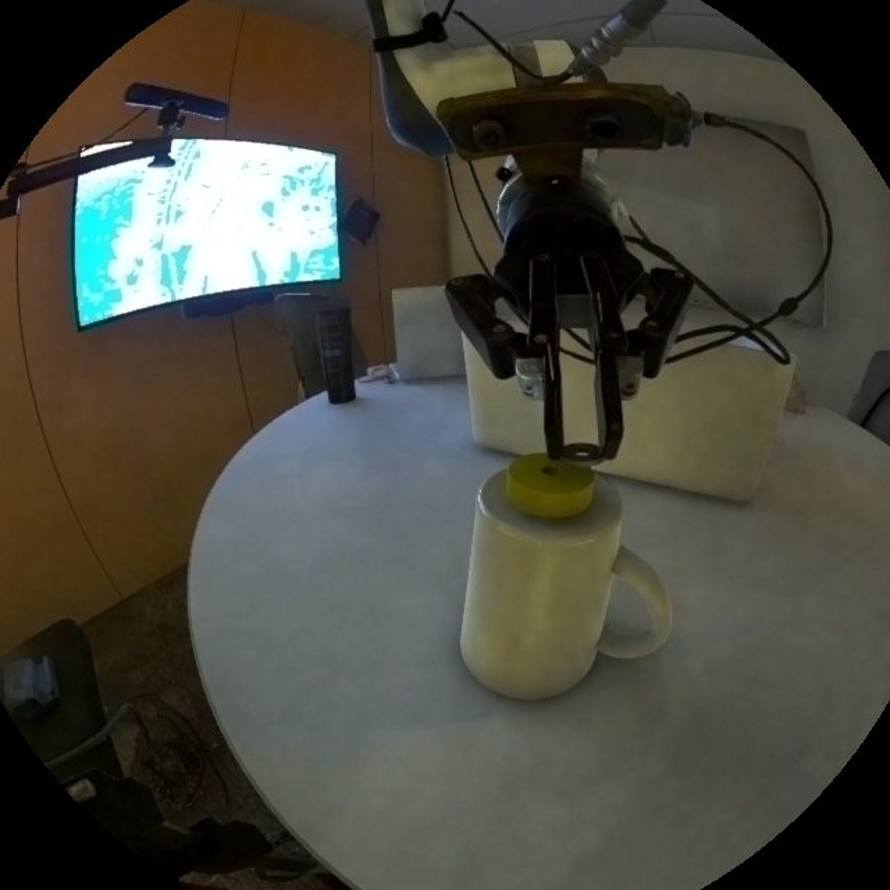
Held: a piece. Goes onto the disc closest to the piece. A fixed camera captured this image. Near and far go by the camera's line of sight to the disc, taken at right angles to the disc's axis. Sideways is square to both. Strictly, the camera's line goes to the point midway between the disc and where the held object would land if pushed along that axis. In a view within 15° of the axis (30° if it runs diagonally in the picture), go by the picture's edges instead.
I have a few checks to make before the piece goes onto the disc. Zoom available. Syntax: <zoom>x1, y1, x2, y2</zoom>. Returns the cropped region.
<zoom>450, 290, 740, 580</zoom>
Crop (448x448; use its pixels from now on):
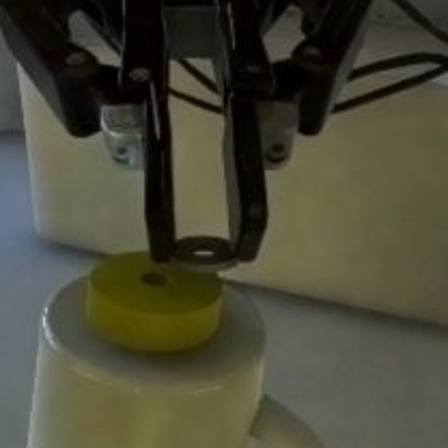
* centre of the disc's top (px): (156, 278)
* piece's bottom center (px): (203, 256)
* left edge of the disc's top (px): (89, 271)
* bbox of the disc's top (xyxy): [87, 249, 223, 314]
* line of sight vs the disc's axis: 63 deg
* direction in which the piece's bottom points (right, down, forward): [0.12, 0.93, 0.35]
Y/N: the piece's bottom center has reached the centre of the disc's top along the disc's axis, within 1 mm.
no
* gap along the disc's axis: 8.3 mm
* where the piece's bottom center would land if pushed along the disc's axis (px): (200, 285)
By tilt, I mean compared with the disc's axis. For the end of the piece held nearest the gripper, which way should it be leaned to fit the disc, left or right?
right
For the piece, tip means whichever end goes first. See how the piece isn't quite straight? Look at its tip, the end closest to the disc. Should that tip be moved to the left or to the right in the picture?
Left
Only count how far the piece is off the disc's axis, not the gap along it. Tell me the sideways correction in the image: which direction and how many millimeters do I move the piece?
Left, 11.8 mm
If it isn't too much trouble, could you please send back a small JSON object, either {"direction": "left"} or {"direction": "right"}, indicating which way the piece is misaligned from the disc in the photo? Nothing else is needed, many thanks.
{"direction": "right"}
